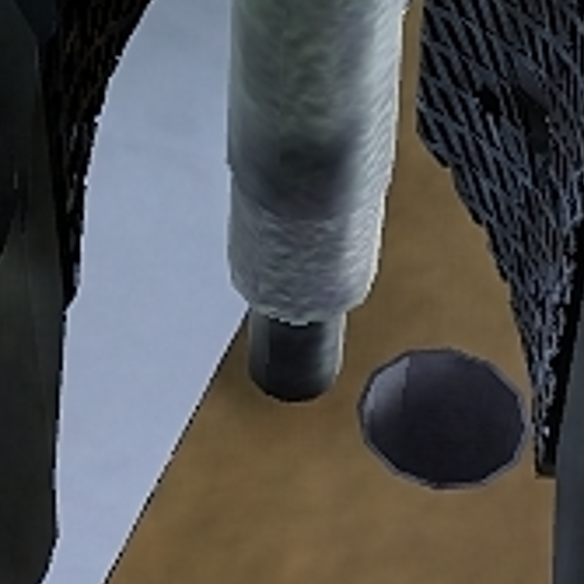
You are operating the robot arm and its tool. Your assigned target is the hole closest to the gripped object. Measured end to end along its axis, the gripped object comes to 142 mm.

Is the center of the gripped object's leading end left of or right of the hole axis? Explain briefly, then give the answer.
Leading end at (293, 363), hole at (443, 417)
Gap along the axis ≈ 1.9 mm
Pushed straight in, it lands at (291, 382)
Its miss has a component of 155.9 px left
Scale that way ≈ 15.72 px/mm
Offset = 155.9 / 15.72 = 9.9 mm
=> left
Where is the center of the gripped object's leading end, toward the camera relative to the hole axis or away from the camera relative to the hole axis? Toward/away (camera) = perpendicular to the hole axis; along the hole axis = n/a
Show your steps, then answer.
Leading end at (293, 363), hole at (443, 417)
Gap along the axis ≈ 1.9 mm
Pushed straight in, it lands at (291, 382)
Its miss has a component of 12.1 px away from the camera
Scale that way ≈ 12.65 px/mm
Offset = 12.1 / 12.65 = 1.0 mm
=> away
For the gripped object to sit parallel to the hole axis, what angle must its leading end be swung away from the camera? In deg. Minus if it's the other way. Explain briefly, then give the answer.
If it were straight, the gripped object would be seen about 39° from end-on
It's seen about 35° from end-on
Its tail end leans 39 - 35 = 4° toward the camera, so its leading end points away from the camera
=> -4
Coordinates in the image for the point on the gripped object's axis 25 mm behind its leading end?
(314, 107)
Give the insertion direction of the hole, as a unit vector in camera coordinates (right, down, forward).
[-0.06, 0.78, 0.63]
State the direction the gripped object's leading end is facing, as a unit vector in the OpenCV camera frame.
[-0.04, 0.74, 0.67]
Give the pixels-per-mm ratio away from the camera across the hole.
12.7
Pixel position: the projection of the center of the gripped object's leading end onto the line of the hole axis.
(446, 398)
